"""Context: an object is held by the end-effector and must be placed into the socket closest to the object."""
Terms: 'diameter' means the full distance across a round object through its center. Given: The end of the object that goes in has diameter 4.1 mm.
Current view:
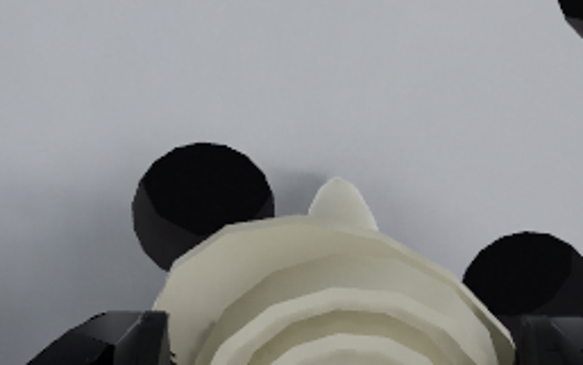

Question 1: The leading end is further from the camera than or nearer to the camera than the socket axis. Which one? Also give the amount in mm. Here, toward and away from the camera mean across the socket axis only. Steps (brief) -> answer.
Leading end at (336, 175), socket at (203, 211)
Gap along the axis ≈ 2.4 mm
Pushed straight in, it lands at (335, 166)
Its miss has a component of 43.2 px nearer to the camera
Scale that way ≈ 13.6 px/mm
Offset = 43.2 / 13.6 = 3.2 mm
Answer: 3.2 mm nearer
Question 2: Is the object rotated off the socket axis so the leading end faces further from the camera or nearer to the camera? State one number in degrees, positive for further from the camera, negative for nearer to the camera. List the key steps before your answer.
Leading end at (336, 175)
20 mm back along its center line: (342, 294)
If it were straight, that would be at (348, 264)
The difference has a component of 29.8 px further from the camera
At about 16.1 px/mm, that's 29.8 / 16.1 = 1.9 mm
Its tail end leans asin(1.9 / 20) = 5° that way, so its leading end points nearer to the camera
Answer: -5
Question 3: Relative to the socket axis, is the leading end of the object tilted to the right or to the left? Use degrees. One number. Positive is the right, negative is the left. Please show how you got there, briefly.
Leading end at (336, 175)
20 mm back along its center line: (342, 294)
If it were straight, that would be at (348, 264)
The difference has a component of 6.0 px to the left
At about 16.54 px/mm, that's 6.0 / 16.54 = 0.4 mm
Its tail end leans asin(0.4 / 20) = 1° that way, so its leading end points to the right
Answer: 1
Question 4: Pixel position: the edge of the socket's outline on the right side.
(275, 210)
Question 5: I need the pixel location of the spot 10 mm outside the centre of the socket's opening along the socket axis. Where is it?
(198, 255)
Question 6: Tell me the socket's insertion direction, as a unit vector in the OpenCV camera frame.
[-0.07, -0.09, 0.99]
